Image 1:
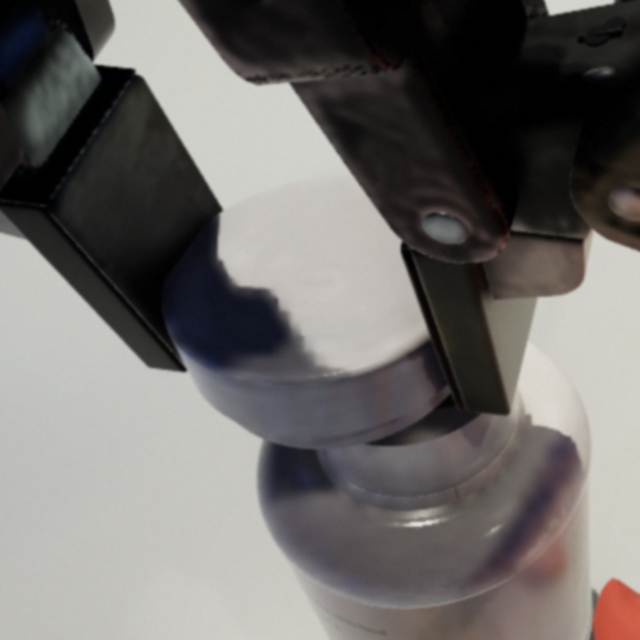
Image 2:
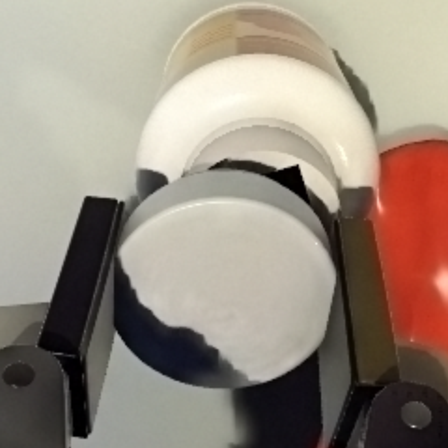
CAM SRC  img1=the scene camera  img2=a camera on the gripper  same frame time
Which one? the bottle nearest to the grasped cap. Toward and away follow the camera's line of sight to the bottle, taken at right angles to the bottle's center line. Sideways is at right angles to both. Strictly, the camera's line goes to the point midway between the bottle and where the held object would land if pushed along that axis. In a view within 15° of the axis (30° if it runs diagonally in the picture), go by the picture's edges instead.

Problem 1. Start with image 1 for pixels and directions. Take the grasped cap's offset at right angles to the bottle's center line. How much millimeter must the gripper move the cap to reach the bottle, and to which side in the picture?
8 mm to the right
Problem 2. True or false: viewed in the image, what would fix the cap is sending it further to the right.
True
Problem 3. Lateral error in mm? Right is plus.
-8 mm
